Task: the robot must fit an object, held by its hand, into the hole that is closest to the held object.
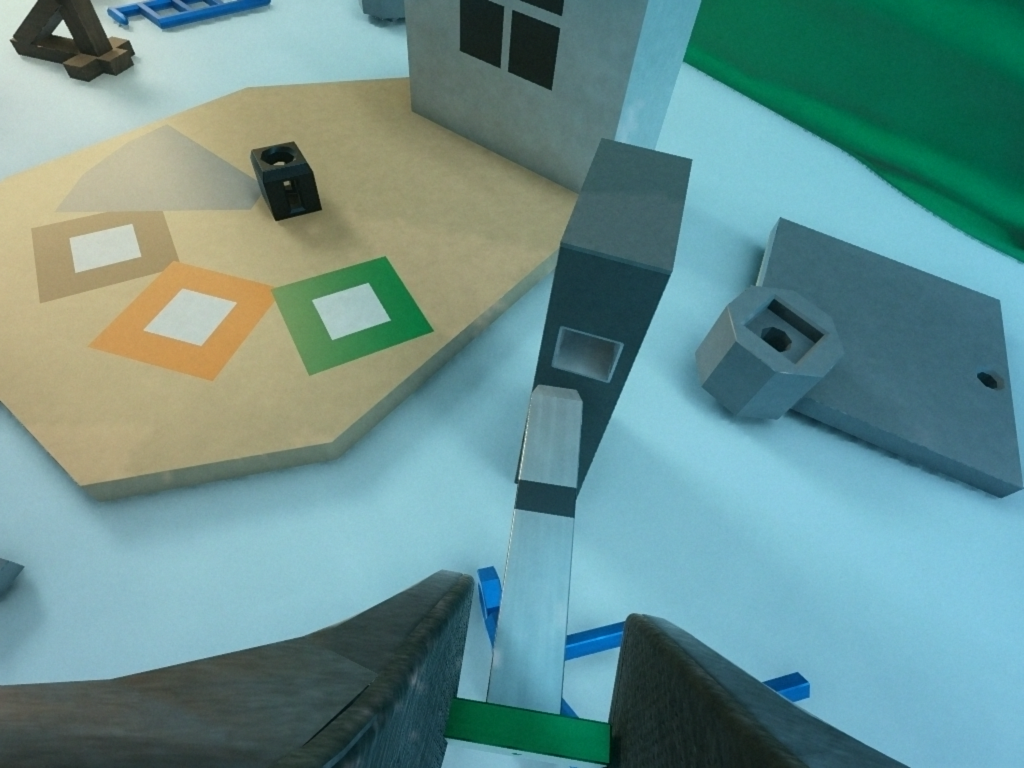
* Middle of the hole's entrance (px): [585, 355]
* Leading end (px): [555, 397]
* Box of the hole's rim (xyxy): [553, 328, 621, 381]
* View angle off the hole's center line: 48°
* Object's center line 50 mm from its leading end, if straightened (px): [482, 629]
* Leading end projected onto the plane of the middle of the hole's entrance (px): [565, 366]

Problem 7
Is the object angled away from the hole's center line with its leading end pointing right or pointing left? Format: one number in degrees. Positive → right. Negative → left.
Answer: -9

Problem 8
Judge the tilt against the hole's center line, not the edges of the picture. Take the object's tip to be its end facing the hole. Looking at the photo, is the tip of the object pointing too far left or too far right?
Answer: It's pointing too far left.

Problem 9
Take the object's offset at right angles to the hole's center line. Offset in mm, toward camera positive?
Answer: -5.7 mm

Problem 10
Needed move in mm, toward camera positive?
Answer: 5.7 mm
